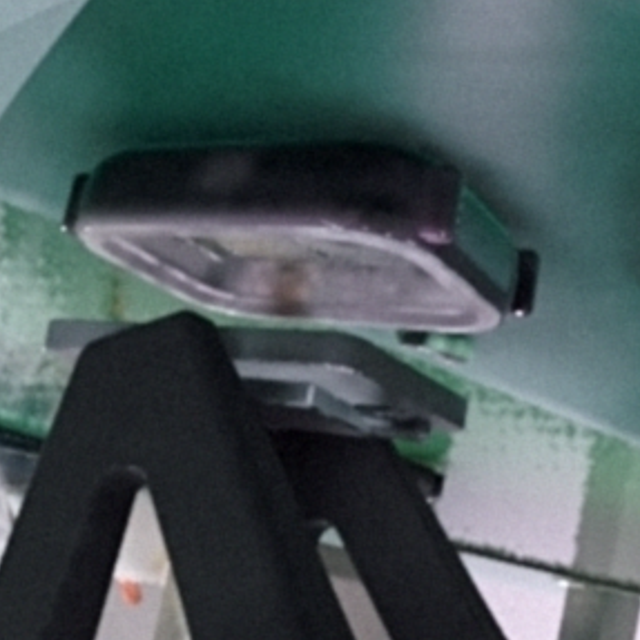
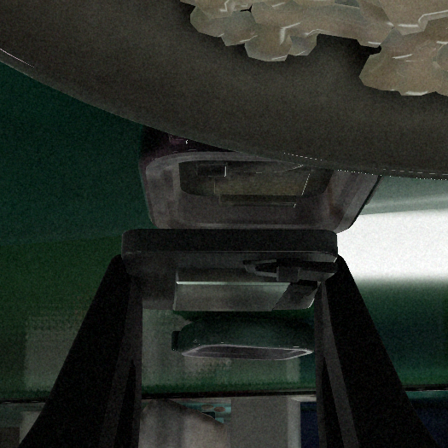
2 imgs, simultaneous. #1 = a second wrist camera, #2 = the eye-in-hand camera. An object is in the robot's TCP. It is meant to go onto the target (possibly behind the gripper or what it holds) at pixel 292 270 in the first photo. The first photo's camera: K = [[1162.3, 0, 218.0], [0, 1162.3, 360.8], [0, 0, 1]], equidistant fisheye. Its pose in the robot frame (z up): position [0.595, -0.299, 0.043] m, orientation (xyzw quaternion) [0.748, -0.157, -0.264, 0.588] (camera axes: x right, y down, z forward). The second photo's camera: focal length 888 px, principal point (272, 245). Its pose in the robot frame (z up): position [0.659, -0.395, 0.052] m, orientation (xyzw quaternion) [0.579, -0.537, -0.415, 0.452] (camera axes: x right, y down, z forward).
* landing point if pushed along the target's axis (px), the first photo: (282, 256)
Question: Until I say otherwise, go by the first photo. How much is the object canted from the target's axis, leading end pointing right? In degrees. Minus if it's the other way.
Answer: -1
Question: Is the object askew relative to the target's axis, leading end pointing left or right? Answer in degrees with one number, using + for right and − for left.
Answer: -1
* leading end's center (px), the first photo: (259, 361)
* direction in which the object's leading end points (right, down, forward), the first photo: [0.19, -0.97, 0.18]
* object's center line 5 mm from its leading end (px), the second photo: (228, 296)
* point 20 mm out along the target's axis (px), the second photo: (257, 320)
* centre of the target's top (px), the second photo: (257, 194)
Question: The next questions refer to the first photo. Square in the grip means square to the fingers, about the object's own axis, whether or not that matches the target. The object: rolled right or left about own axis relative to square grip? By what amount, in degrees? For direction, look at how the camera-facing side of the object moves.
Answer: right, 1°
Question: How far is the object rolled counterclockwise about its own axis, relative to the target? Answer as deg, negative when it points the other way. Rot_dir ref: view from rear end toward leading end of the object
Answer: 1
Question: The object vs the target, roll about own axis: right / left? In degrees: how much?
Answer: left, 1°
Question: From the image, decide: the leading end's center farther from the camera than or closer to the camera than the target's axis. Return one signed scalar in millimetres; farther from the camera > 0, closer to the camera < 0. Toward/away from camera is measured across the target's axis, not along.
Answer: -5
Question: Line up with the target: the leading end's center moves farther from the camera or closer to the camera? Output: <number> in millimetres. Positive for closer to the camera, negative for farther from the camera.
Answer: -5
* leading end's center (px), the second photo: (227, 264)
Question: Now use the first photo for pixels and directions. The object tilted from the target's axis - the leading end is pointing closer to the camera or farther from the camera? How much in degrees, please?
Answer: 0°
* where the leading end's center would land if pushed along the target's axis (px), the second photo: (228, 191)
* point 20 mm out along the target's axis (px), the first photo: (254, 446)
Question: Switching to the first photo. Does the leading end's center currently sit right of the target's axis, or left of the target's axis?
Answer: left
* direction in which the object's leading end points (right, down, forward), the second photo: [-0.02, -0.96, 0.27]
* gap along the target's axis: 12 mm
